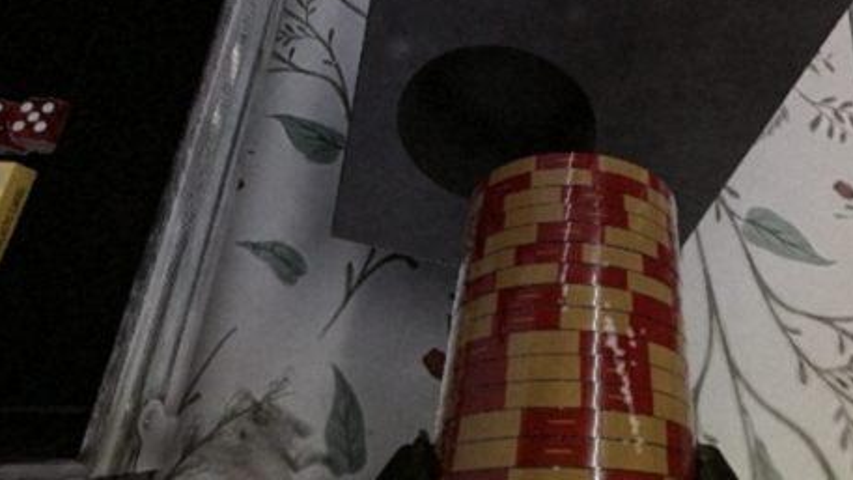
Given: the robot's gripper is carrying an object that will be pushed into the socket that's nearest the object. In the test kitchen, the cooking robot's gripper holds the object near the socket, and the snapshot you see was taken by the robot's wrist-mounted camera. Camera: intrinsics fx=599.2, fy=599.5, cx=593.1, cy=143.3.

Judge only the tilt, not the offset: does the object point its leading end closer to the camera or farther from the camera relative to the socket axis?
closer
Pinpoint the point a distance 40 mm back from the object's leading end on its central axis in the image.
[566, 436]
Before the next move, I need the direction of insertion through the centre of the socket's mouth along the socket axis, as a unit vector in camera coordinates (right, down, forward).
[-0.01, -0.61, 0.79]
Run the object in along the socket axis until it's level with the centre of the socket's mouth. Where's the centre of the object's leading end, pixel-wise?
[576, 135]
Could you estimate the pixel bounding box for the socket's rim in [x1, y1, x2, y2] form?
[397, 45, 596, 205]
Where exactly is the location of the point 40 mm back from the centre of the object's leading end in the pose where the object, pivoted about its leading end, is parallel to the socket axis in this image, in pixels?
[568, 409]
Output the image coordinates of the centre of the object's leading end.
[573, 212]
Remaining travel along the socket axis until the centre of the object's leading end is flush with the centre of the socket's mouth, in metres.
0.0250 m
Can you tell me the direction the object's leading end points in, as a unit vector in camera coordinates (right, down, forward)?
[0.01, -0.80, 0.60]
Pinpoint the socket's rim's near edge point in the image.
[503, 45]
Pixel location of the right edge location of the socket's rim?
[595, 144]
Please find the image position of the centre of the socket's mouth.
[497, 133]
